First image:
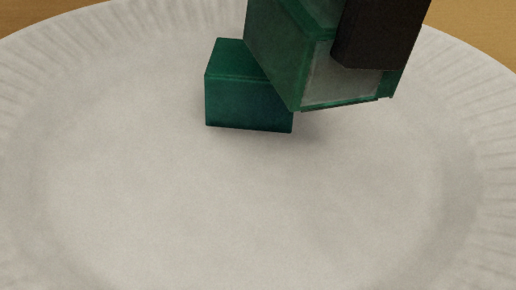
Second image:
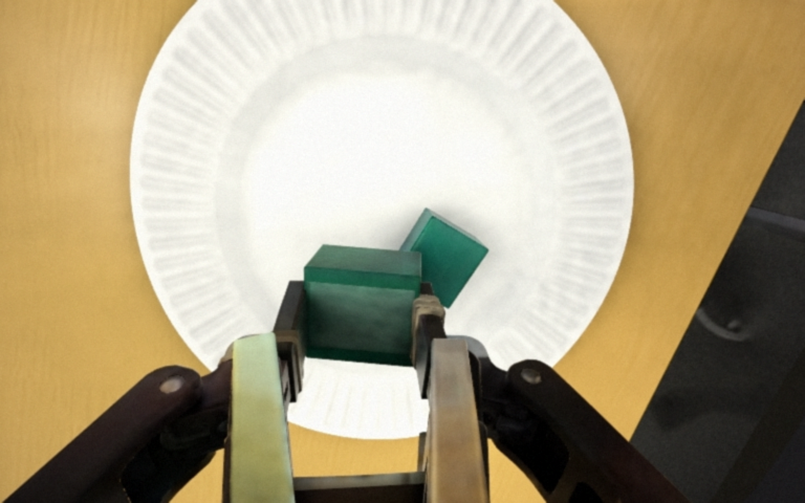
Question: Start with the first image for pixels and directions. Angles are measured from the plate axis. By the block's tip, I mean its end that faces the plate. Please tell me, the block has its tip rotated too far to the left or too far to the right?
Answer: Too far to the left.
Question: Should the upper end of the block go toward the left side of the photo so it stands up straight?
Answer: Yes
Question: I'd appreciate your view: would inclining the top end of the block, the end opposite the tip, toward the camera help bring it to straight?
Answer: No
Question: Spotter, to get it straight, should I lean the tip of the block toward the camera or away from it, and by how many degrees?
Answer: Toward the camera, 4.4°
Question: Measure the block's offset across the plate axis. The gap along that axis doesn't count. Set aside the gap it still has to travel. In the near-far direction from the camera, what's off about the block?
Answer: It's too far from the camera.
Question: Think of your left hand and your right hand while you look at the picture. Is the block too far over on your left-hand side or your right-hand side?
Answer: It's too far over on the right-hand side.
